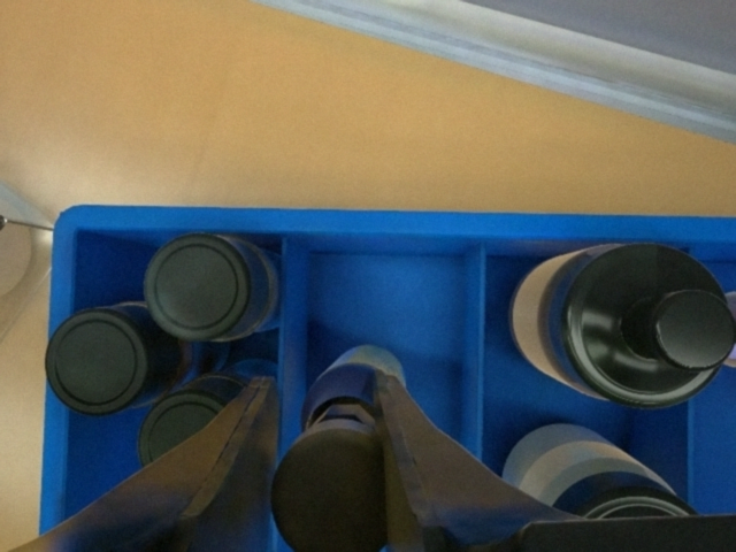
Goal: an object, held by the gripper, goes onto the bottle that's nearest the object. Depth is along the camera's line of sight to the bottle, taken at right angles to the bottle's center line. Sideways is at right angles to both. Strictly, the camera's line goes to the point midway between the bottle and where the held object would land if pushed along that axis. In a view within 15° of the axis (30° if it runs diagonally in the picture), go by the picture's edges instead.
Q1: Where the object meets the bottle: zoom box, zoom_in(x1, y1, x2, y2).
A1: zoom_in(240, 330, 450, 540)
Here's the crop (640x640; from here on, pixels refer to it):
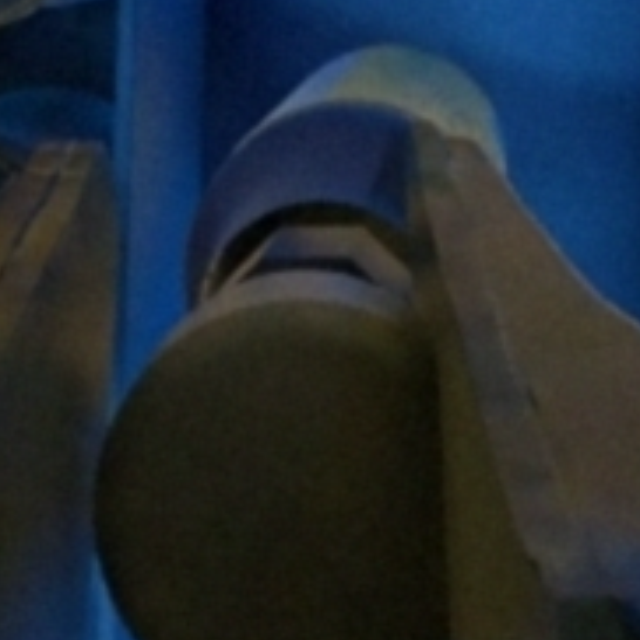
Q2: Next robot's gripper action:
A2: Tilt the object's tail end 3° left and 7° to the far side, pivoting on its leading end. Shift the object 2 mm left and 1 mm to the far side. Then push it straight on.
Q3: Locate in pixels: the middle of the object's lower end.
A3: (303, 451)
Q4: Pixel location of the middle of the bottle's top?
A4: (306, 366)
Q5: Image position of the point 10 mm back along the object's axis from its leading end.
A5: (300, 481)
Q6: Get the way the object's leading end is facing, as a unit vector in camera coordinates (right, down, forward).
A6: [-0.03, 0.13, 0.99]
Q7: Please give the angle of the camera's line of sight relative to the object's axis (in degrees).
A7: 11
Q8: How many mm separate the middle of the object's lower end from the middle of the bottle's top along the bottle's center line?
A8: 27 mm
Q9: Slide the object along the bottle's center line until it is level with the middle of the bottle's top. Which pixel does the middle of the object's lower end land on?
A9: (334, 361)
